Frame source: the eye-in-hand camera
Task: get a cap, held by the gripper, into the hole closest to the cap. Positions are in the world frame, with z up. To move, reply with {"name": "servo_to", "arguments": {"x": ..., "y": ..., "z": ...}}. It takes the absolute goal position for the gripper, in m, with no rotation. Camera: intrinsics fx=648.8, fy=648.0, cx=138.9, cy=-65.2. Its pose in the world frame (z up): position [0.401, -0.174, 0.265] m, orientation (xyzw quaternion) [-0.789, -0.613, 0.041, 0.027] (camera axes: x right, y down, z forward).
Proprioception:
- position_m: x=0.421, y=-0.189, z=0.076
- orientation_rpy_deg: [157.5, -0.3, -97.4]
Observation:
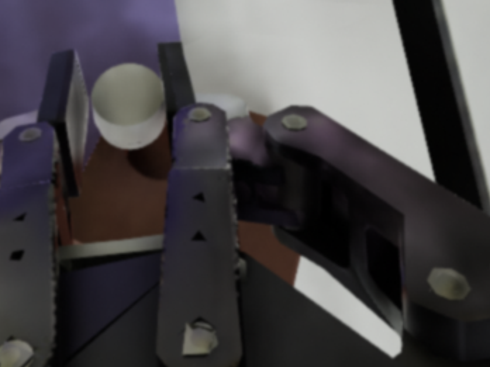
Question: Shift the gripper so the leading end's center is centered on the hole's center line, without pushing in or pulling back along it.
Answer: {"name": "servo_to", "arguments": {"x": 0.425, "y": -0.181, "z": 0.079}}
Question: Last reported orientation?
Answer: [157.5, -0.3, -97.4]
